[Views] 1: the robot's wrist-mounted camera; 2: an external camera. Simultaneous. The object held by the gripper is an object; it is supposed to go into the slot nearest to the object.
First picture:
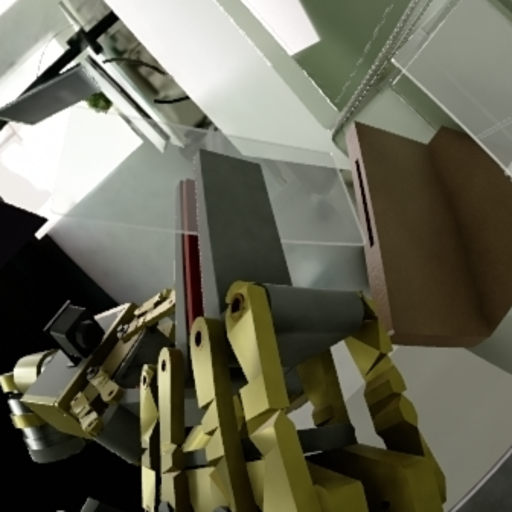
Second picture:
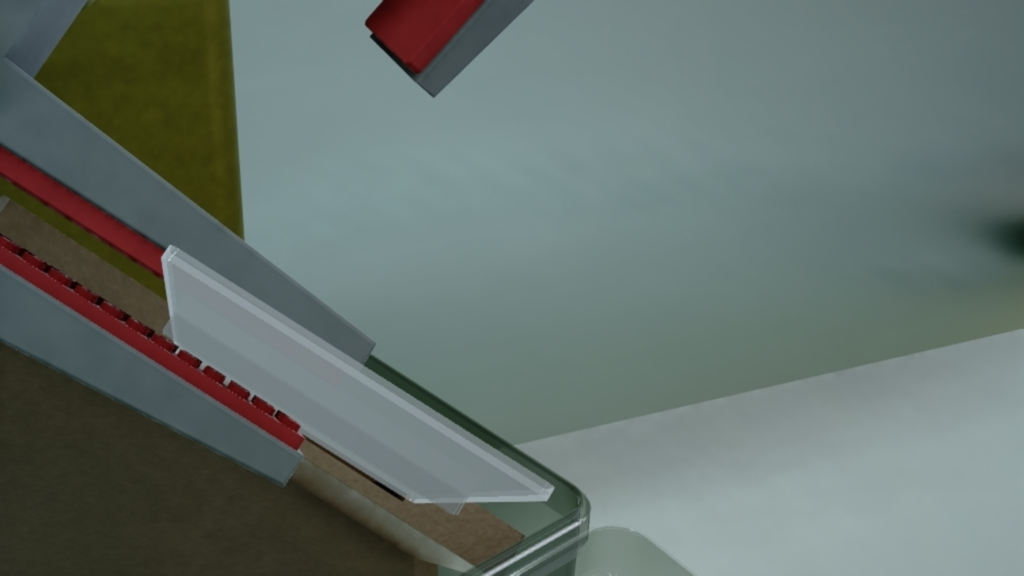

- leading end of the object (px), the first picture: [347, 195]
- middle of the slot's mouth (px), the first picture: [364, 199]
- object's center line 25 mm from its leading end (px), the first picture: [295, 189]
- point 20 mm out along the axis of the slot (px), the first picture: [321, 187]
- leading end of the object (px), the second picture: [297, 425]
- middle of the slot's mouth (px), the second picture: [296, 423]
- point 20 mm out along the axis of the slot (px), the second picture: [330, 427]
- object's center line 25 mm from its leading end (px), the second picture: [307, 417]
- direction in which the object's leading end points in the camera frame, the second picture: [-0.19, 0.13, 0.97]
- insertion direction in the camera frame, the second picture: [-0.40, 0.05, 0.92]
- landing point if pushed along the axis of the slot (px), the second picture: [283, 424]
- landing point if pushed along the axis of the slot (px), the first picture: [366, 200]
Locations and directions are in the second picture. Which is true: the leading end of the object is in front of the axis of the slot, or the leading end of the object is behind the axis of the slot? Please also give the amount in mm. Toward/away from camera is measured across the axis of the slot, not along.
2.3 mm in front
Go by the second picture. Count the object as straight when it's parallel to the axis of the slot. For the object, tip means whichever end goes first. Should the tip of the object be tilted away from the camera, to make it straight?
No
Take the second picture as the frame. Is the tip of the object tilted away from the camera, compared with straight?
Yes
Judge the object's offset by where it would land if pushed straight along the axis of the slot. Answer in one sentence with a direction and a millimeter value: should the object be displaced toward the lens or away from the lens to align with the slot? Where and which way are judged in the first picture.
It should be displaced 2.2 mm away from the lens.
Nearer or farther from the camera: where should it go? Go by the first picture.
farther
